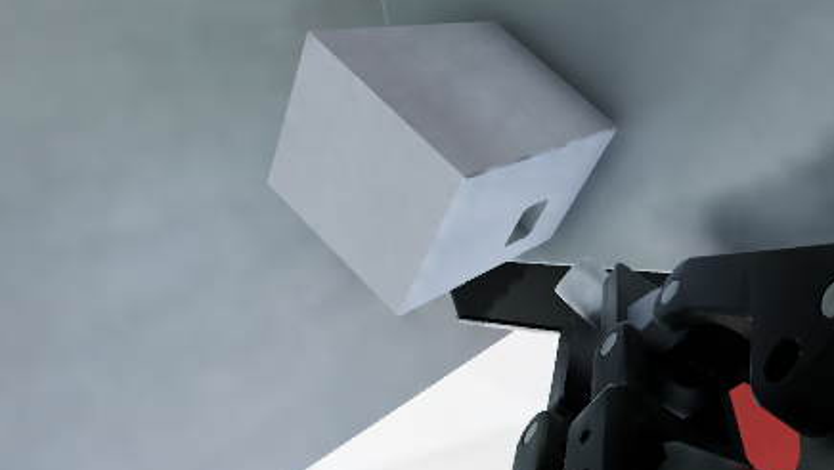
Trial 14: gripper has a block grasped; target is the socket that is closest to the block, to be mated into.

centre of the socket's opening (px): (527, 222)
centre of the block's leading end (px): (571, 271)
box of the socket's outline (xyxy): [502, 197, 551, 248]
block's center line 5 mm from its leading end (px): (584, 284)
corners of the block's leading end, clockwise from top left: (578, 257), (589, 253), (564, 285), (551, 290)
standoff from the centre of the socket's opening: 19 mm
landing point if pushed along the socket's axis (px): (521, 225)
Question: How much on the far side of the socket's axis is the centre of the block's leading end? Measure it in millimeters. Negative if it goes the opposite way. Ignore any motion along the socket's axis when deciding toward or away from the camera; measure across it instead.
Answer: -2
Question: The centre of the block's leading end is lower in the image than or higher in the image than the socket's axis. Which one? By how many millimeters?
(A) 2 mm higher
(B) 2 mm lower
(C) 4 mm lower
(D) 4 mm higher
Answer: B
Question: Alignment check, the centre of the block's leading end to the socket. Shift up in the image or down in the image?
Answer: up
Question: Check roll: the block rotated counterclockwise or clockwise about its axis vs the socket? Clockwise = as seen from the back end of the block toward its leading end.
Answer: clockwise
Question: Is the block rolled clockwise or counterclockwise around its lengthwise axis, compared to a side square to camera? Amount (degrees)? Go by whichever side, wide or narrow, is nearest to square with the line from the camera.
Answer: 22° counterclockwise
